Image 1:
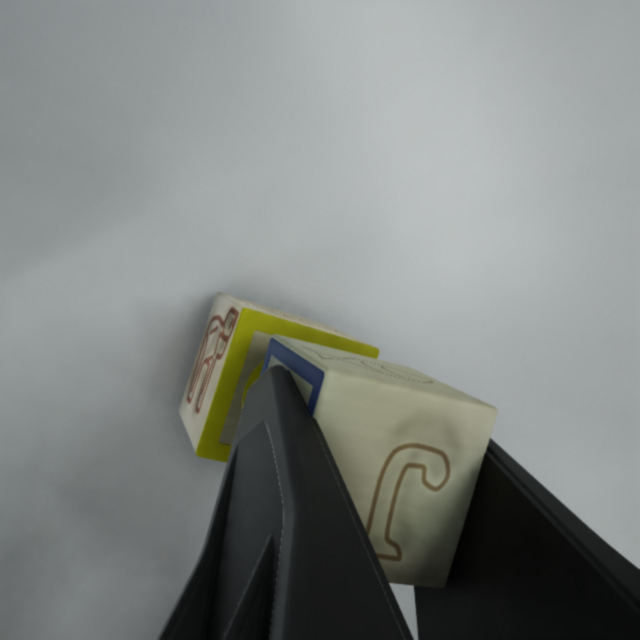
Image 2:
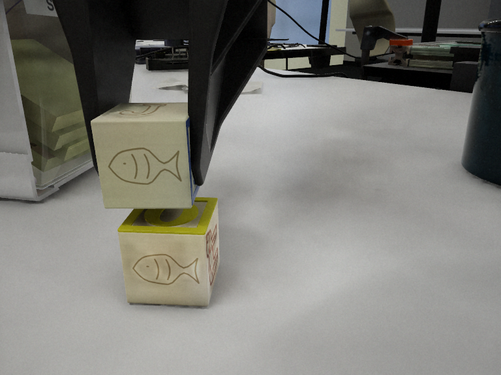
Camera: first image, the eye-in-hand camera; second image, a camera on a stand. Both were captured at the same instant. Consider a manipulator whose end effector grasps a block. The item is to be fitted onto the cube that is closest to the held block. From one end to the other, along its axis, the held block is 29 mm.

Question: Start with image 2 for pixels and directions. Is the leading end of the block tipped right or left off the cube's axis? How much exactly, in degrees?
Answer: Right, 1°
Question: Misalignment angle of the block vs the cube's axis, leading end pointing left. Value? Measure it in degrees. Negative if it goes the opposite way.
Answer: -1
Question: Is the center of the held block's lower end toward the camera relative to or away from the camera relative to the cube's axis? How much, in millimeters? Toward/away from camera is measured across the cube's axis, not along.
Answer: Away, 3.0 mm
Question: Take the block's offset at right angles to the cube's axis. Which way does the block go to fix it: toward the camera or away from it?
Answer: Toward the camera, 3.0 mm.
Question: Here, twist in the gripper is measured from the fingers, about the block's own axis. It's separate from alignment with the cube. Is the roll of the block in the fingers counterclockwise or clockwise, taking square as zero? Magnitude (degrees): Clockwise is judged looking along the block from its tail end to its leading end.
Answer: 0°
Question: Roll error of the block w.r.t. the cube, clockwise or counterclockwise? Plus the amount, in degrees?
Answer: Counterclockwise, 2°
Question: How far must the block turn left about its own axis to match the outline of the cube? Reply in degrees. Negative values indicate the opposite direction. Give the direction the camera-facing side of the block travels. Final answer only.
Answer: 2
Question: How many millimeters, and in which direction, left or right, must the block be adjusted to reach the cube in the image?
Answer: 4.1 mm, right
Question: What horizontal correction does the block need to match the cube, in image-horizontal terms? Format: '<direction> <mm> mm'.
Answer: right 4.1 mm
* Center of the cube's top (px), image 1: [291, 400]
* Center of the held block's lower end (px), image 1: [322, 425]
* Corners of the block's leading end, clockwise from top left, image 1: [270, 332], [411, 367], [369, 510], [226, 488]
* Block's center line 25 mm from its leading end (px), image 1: [378, 475]
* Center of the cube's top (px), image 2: [171, 212]
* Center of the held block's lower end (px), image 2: [158, 192]
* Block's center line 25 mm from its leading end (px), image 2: [150, 123]
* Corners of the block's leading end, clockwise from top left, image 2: [129, 178], [204, 177], [192, 209], [103, 209]
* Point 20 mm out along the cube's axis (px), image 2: [167, 158]
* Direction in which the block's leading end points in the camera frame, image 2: [0.02, 0.93, 0.37]
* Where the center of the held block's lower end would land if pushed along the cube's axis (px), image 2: [159, 209]
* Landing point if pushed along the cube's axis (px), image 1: [311, 415]
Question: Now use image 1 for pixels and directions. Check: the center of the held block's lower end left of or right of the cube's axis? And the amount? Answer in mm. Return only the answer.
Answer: Right, 4.0 mm
